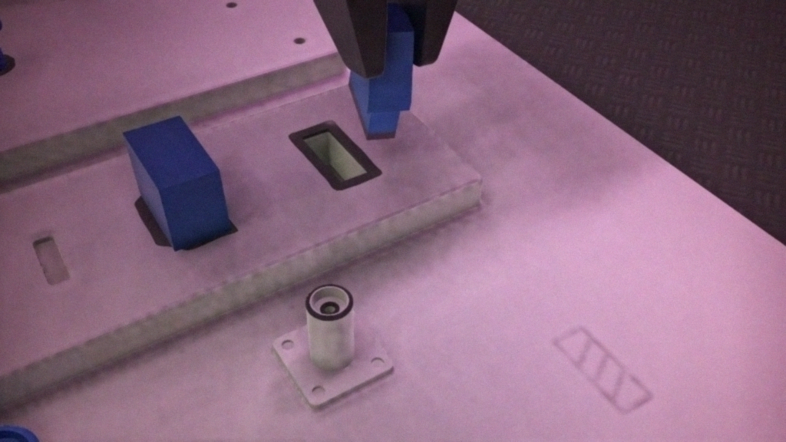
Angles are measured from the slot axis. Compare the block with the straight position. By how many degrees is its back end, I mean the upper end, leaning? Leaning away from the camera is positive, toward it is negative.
-8°
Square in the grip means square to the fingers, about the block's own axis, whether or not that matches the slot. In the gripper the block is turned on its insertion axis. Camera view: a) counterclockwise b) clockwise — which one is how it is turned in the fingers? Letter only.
b
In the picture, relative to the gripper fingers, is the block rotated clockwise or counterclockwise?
It's rotated clockwise.
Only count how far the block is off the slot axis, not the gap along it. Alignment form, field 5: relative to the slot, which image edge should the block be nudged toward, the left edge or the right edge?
Left edge
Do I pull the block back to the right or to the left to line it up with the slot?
left
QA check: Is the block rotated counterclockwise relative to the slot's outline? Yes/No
No
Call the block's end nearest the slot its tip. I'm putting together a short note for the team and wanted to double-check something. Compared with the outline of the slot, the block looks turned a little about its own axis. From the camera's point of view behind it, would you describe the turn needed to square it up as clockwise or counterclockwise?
Counterclockwise
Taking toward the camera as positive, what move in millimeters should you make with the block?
5.3 mm
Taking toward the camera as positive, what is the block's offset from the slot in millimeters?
-5.3 mm
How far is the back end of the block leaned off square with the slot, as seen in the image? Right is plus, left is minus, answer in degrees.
7°
